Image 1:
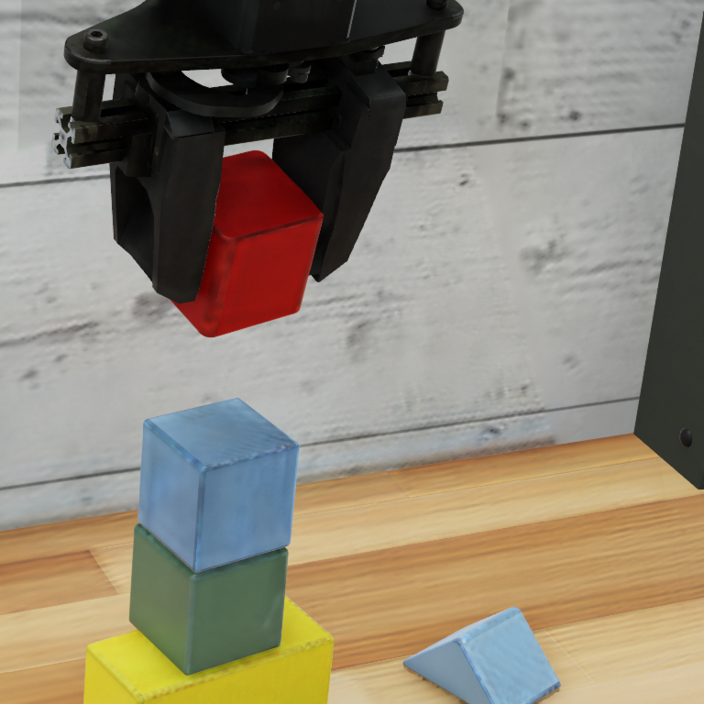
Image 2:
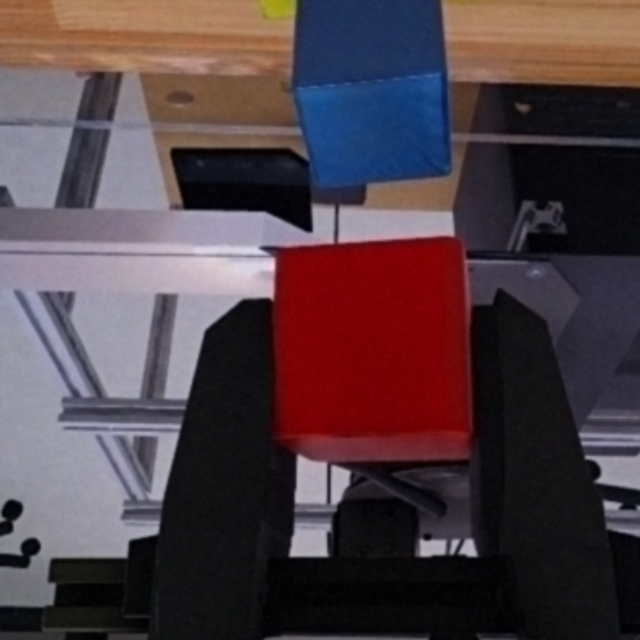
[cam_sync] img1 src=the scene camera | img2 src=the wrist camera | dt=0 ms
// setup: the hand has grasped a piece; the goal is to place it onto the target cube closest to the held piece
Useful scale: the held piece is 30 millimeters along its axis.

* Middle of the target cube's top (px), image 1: [221, 430]
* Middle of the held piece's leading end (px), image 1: [222, 291]
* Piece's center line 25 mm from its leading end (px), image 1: [241, 209]
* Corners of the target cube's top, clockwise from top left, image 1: [140, 417], [239, 394], [302, 443], [202, 469]
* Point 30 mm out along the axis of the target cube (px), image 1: [229, 321]
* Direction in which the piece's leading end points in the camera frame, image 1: [-0.21, 0.75, 0.62]
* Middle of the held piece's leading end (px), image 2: [378, 272]
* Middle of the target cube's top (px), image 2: [375, 136]
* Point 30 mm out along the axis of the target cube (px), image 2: [377, 259]
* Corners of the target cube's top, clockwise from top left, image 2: [288, 86], [448, 70], [452, 179], [315, 191]
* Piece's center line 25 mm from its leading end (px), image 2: [379, 419]
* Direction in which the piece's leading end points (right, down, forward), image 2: [0.00, -0.96, 0.27]
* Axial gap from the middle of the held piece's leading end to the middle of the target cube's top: 36.1 mm
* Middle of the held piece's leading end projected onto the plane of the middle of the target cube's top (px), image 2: [376, 117]
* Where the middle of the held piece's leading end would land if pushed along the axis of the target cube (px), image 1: [213, 421]

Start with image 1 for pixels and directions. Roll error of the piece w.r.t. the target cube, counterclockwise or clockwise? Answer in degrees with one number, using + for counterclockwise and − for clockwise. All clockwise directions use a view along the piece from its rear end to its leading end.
3

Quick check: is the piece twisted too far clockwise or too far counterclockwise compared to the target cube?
counterclockwise

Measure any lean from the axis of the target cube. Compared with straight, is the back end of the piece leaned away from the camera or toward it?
Toward the camera

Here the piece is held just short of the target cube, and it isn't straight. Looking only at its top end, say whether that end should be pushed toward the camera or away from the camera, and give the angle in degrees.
Away from the camera, 14°

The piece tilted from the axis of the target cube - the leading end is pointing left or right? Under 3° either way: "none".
Left

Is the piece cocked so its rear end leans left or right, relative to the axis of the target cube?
Right

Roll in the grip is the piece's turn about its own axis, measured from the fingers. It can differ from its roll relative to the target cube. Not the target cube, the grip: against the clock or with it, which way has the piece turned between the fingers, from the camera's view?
against

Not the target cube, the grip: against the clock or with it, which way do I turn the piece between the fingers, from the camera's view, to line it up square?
with

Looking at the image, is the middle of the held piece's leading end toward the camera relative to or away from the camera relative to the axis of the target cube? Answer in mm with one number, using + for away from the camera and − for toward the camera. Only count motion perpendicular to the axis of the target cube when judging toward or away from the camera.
4.3

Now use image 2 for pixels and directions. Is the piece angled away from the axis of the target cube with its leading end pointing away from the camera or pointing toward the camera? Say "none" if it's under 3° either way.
Toward

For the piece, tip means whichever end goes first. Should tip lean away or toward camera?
away
